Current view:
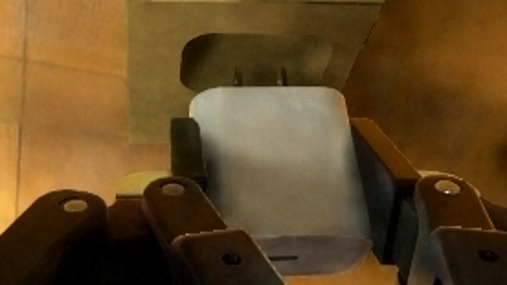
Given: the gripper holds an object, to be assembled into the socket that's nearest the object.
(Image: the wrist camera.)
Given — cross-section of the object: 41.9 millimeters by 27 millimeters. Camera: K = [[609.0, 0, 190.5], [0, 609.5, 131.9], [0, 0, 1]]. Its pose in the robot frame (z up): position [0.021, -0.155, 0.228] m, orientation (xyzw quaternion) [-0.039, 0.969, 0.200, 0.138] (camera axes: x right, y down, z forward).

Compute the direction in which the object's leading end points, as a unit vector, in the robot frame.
[0.28, -0.56, -0.78]

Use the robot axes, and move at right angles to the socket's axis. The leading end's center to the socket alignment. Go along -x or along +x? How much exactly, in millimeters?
+x, 1.1 mm

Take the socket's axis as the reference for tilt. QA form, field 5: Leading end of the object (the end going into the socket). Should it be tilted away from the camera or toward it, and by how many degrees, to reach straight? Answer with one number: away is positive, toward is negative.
-2°

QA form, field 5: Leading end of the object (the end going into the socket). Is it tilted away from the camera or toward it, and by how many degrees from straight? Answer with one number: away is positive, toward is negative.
2°

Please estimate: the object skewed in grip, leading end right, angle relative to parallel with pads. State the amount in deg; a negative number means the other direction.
0

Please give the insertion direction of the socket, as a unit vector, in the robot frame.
[0.28, -0.58, -0.76]
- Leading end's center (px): (258, 69)
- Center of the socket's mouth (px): (254, 65)
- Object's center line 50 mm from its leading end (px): (278, 228)
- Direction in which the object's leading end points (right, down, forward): [-0.04, -0.84, 0.54]
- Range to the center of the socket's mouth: 18.1 cm
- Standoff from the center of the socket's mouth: 2.0 mm
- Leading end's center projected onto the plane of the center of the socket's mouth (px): (258, 64)
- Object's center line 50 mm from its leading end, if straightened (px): (277, 231)
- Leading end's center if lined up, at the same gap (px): (254, 71)
